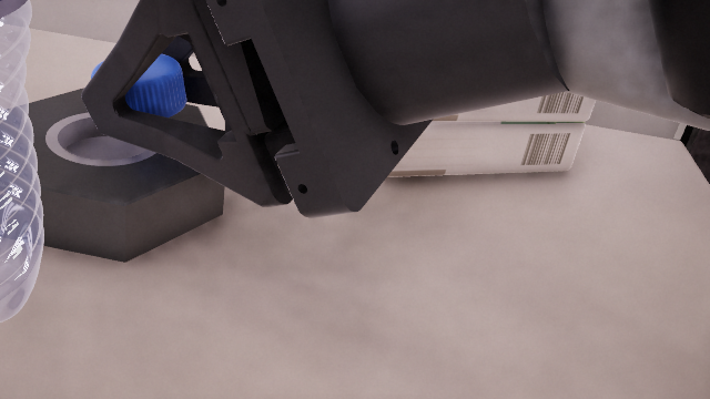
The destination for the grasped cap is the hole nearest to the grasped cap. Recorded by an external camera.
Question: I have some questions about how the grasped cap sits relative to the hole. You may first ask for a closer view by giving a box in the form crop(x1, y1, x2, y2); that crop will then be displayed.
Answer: crop(0, 10, 270, 280)
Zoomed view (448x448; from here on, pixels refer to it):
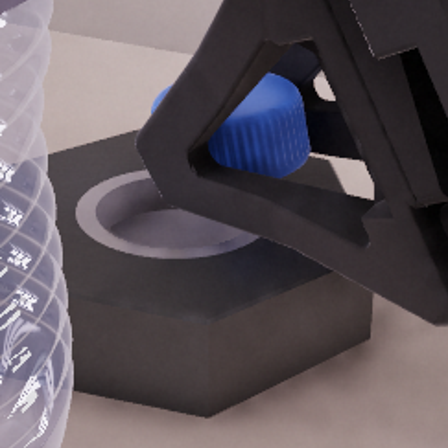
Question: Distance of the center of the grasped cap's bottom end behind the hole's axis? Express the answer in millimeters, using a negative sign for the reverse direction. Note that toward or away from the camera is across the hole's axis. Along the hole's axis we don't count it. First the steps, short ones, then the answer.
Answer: Leading end at (235, 156), hole at (176, 210)
Gap along the axis ≈ 10.5 mm
Pushed straight in, it lands at (235, 202)
Its miss has a component of 9.1 px away from the viewer
Scale that way ≈ 2.36 px/mm
Offset = 9.1 / 2.36 = 3.9 mm
Final answer: 3.9
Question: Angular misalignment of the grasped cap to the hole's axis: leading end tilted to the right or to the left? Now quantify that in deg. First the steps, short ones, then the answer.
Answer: Leading end at (235, 156)
10 mm back along its center line: (228, 110)
If it were straight, that would be at (235, 110)
The difference has a component of 7.4 px to the left
At about 5.29 px/mm, that's 7.4 / 5.29 = 1.4 mm
Its tail end leans asin(1.4 / 10) = 8° that way, so its leading end points to the right
Final answer: 8° right
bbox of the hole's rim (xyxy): [95, 176, 254, 248]
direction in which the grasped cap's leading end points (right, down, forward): [-0.01, 0.84, 0.54]
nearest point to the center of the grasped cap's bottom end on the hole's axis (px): (175, 163)
